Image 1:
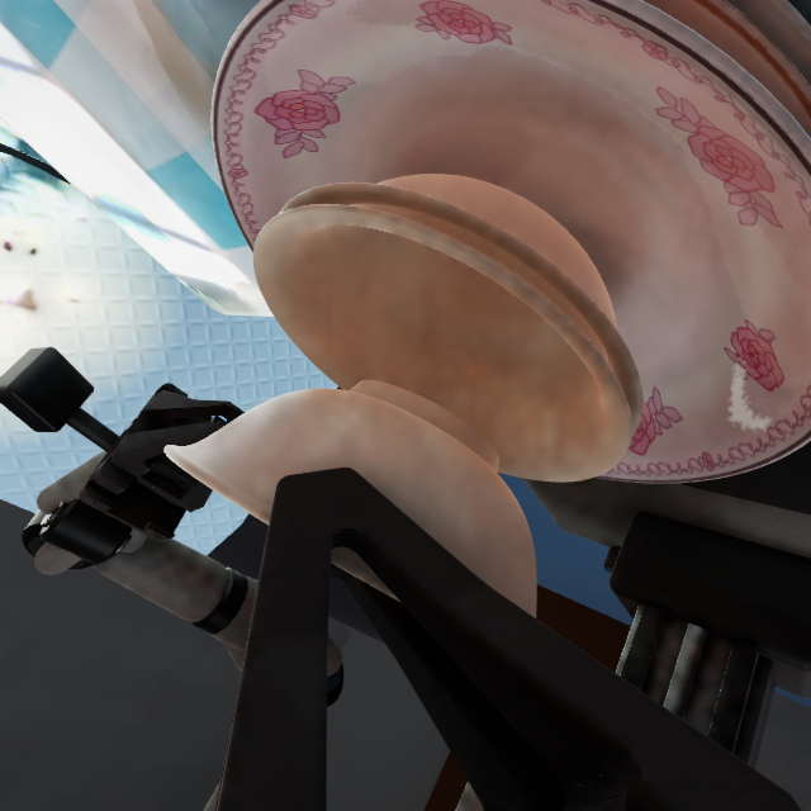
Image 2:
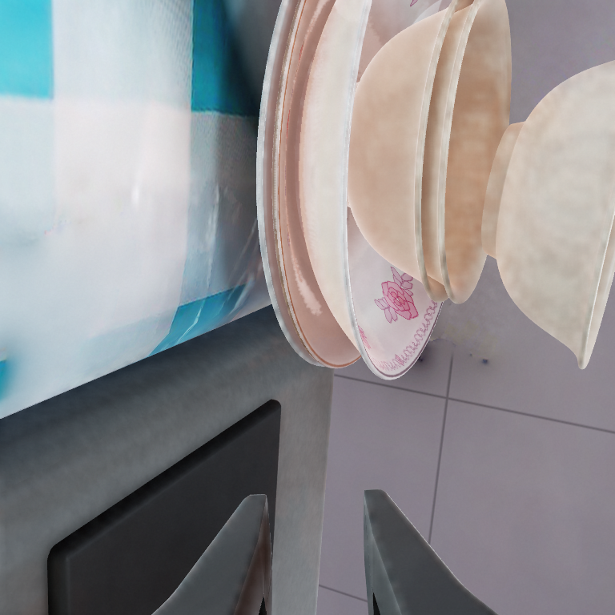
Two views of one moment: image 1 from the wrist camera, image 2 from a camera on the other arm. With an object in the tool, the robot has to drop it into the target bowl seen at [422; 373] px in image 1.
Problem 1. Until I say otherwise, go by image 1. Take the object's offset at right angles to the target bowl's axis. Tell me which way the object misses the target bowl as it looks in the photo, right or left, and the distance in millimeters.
Right, 9 millimeters
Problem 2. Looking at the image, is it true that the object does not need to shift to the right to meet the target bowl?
Yes
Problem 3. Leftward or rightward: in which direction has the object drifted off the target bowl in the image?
Rightward
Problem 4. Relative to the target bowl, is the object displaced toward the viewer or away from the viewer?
Away from the viewer
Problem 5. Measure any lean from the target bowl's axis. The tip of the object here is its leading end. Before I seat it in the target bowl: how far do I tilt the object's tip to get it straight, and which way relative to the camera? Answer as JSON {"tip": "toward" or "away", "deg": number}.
{"tip": "away", "deg": 4}
